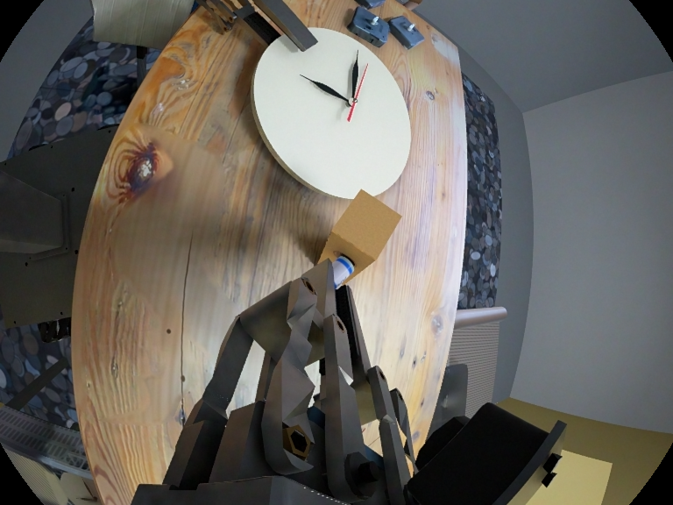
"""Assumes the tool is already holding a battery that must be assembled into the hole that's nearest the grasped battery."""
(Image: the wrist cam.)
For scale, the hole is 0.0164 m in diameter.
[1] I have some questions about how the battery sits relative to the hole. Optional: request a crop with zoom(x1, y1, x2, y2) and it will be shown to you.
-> zoom(300, 210, 400, 310)
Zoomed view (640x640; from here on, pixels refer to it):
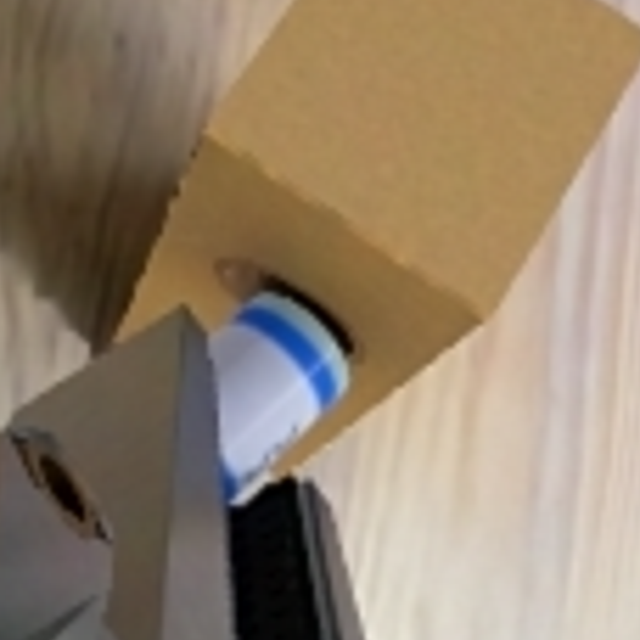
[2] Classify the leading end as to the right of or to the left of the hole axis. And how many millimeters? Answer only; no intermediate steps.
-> 2.9 mm right
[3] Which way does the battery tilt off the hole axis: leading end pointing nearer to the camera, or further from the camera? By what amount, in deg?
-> 7° further
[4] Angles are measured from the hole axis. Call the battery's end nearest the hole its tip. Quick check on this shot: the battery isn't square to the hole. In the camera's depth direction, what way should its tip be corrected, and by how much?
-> Toward the camera, 7°
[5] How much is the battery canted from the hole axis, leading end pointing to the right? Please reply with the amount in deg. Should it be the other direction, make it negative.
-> +12
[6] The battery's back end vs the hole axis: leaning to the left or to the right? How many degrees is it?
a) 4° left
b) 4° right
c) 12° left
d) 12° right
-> c
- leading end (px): [302, 341]
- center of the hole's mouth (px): [289, 312]
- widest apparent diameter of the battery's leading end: 129 px
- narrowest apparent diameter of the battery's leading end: 53 px
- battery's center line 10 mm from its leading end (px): [240, 401]
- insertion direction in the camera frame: [0.53, -0.79, 0.31]
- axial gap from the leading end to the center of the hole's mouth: 2.9 mm
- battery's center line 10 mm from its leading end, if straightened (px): [253, 416]
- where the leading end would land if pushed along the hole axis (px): [316, 320]
